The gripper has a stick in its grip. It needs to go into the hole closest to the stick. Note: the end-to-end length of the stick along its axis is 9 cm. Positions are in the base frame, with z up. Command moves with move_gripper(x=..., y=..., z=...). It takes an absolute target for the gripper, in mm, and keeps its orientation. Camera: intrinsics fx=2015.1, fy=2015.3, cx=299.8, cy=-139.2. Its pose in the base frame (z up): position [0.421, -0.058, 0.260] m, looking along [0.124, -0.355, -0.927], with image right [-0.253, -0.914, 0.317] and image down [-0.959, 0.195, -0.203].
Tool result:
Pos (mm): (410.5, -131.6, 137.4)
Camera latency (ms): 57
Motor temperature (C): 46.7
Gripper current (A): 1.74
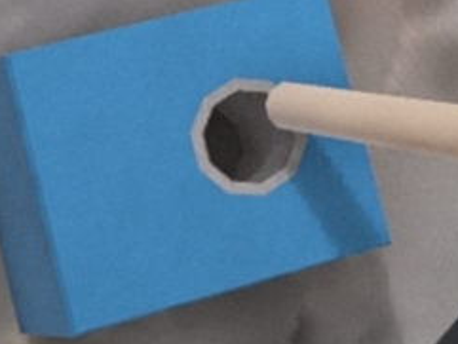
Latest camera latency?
57 ms

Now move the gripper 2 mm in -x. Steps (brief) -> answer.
Now at (410.5, -131.6, 137.4)
Move by (-2.0, 0.0, 0.0)
x: 410.5 - 2.0 = 408.5
y: -131.6 + 0.0 = -131.6
z: 137.4 + 0.0 = 137.4
Final answer: move_gripper(x=408.5, y=-131.6, z=137.4)
